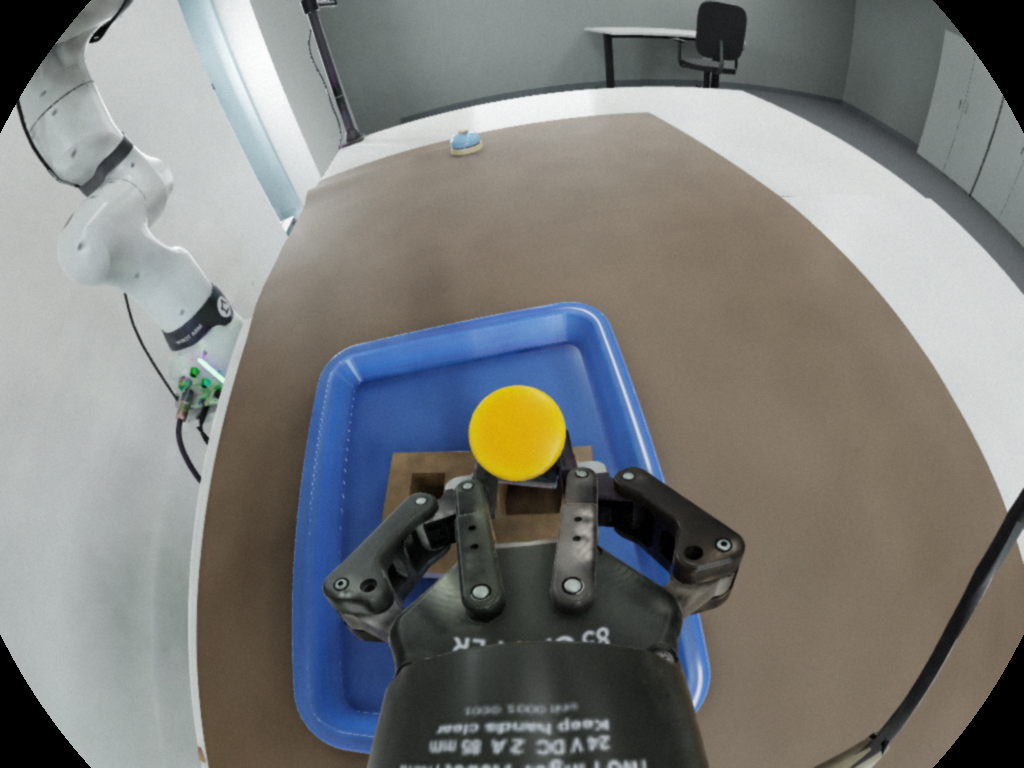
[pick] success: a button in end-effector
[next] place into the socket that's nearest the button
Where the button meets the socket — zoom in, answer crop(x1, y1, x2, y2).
crop(360, 310, 610, 560)
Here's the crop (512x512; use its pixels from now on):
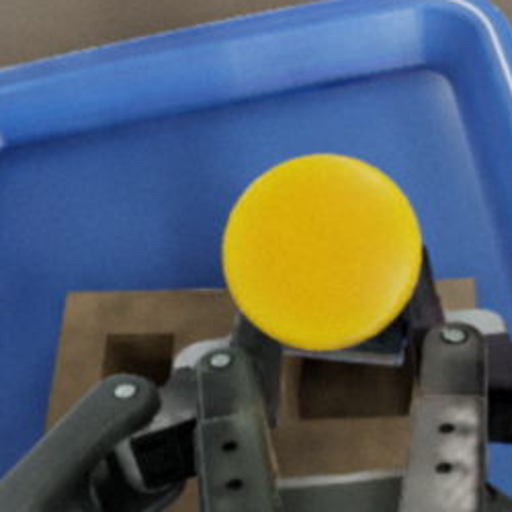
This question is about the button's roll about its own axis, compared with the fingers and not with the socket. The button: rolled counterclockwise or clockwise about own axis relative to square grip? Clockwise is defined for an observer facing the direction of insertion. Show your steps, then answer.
Across its leading end, its midline runs from (288, 305) to (411, 317)
Square in the fingers, that would run from (288, 318) to (411, 303)
So it's rolled about 13° clockwise
Final answer: clockwise
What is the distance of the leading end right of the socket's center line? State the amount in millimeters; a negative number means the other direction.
4.5
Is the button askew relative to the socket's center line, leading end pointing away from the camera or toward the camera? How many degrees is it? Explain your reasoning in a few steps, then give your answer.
If it were straight, the button would be seen about 24° from end-on
It's seen about 10° from end-on
Its top leans 24 - 10 = 14° toward the camera, so its leading end points away from the camera
Final answer: away, 14°
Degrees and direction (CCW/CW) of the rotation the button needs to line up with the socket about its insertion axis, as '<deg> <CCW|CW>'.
7 CCW
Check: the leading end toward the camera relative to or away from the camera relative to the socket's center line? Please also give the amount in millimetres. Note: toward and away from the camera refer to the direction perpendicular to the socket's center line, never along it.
away, 4.9 mm
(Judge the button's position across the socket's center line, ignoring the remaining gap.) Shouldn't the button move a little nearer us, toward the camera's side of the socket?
Yes
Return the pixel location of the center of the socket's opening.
(349, 365)
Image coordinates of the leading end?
(349, 311)
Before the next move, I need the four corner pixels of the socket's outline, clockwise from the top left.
(286, 317), (413, 311), (416, 415), (281, 419)
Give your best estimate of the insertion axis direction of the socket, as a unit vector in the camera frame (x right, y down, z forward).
[0.15, 0.57, 0.81]
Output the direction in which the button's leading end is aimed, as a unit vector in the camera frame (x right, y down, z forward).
[0.12, 0.35, 0.93]
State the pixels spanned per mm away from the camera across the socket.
3.0
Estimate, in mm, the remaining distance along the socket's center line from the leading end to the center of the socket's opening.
27.5 mm
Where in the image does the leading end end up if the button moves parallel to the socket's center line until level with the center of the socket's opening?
(359, 347)
